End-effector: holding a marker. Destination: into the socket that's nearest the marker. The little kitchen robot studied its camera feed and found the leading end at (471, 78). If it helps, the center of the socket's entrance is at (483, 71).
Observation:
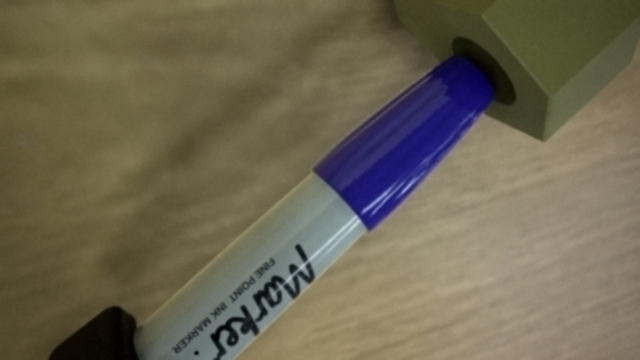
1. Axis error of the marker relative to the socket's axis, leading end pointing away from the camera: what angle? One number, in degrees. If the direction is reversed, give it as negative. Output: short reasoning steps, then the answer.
If it were straight, the marker would be seen about 71° from end-on
It's seen about 69° from end-on
Its back end leans 71 - 69 = 2° toward the camera, so its leading end points away from the camera
So: 2

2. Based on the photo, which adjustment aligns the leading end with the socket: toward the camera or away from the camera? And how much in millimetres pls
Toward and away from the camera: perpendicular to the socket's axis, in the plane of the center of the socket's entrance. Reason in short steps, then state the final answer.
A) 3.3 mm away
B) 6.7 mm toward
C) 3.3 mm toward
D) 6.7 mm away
Leading end at (471, 78), socket at (483, 71)
Gap along the axis ≈ 0.8 mm
Pushed straight in, it lands at (474, 76)
Its miss has a component of 10.0 px away from the camera
Scale that way ≈ 1.49 px/mm
Offset = 10.0 / 1.49 = 6.7 mm
So: B

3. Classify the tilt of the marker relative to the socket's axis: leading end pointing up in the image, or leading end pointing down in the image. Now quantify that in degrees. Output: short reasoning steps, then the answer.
Leading end at (471, 78)
50 mm back along its center line: (321, 217)
If it were straight, that would be at (319, 215)
The difference has a component of 2.7 px down in the image
At about 4.21 px/mm, that's 2.7 / 4.21 = 0.6 mm
Its back end leans asin(0.6 / 50) = 1° that way, so its leading end points up in the image
So: Up, 1°
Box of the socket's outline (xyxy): [451, 36, 516, 104]
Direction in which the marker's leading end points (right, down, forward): [0.73, -0.67, 0.10]
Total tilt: 2°
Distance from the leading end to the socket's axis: 6.7 mm
